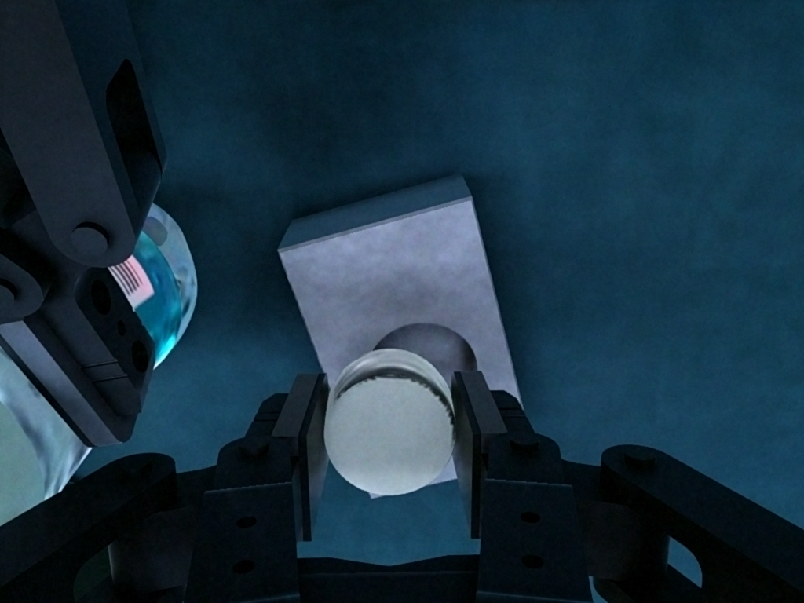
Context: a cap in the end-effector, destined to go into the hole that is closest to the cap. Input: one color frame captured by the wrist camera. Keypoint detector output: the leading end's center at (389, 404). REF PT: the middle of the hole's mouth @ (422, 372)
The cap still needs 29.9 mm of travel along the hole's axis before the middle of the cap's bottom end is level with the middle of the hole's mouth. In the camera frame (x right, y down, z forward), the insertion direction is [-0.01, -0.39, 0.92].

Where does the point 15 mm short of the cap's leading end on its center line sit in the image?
(390, 429)

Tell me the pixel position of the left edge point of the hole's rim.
(366, 375)

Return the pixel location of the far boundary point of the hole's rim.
(423, 420)

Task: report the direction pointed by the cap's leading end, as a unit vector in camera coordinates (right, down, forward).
[-0.02, -0.23, 0.97]

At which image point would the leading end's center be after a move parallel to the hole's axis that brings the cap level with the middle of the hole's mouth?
(390, 350)

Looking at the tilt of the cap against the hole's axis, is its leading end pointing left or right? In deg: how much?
left, 1 degree

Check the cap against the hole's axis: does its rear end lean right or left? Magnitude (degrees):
right, 1 degree

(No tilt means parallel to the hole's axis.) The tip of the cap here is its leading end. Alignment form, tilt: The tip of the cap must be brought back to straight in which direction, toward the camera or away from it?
The tip must be brought back 10° toward the camera.

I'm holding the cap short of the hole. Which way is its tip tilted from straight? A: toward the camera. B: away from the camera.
B

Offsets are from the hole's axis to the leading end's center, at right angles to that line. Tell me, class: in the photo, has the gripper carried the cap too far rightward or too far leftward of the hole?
It has carried it too far leftward.

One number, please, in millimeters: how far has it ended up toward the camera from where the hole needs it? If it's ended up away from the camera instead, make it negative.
+8.0 mm

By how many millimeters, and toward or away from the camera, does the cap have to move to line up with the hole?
8.0 mm away from the camera.
